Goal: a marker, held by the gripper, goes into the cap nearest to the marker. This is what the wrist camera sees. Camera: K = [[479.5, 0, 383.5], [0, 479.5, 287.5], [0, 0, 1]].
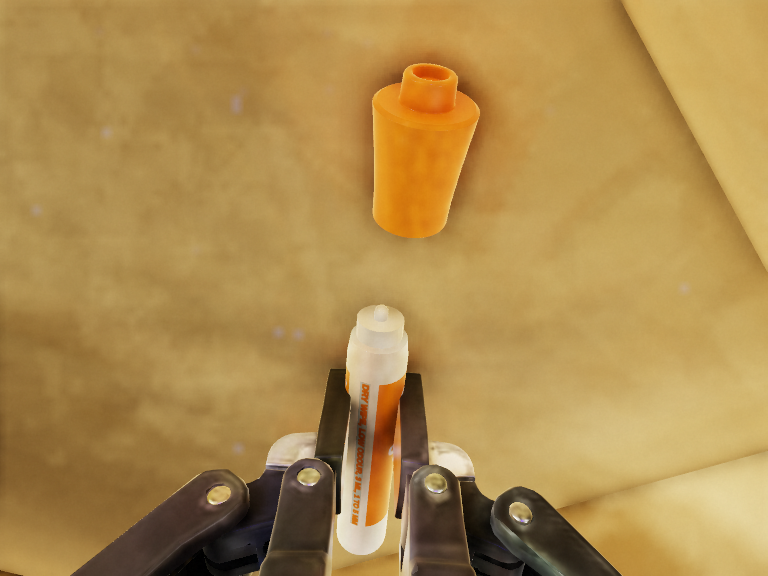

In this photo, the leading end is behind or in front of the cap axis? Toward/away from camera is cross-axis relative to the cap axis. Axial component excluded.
behind
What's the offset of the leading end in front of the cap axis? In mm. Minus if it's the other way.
-4
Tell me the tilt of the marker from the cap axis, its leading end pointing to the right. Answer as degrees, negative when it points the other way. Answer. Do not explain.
-2
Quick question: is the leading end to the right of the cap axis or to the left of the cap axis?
left
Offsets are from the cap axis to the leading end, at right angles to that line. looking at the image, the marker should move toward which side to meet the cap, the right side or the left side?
the right side
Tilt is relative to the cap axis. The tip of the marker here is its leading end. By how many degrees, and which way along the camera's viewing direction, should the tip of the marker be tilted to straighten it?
13° toward the camera
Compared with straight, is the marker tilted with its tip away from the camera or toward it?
It's tilted with its tip away from the camera.
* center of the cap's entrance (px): (409, 214)
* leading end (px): (382, 305)
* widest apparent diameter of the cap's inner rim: 67 px
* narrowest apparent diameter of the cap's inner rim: 39 px
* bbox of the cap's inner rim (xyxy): [376, 195, 443, 235]
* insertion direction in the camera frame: [0.09, -0.71, -0.70]
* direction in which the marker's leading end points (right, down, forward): [0.08, -0.85, -0.52]
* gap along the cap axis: 33 mm
